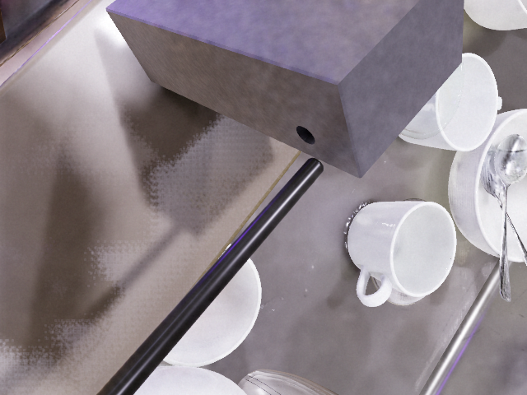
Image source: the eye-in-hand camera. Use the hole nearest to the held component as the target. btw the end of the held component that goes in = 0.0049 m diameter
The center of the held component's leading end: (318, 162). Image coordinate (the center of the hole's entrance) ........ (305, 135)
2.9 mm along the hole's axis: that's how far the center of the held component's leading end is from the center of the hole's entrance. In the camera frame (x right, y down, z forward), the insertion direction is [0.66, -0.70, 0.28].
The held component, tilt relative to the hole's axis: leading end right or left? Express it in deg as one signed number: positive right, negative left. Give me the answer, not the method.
-1
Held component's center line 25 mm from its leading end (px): (248, 242)
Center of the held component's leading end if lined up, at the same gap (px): (297, 143)
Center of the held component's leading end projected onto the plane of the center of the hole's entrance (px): (325, 154)
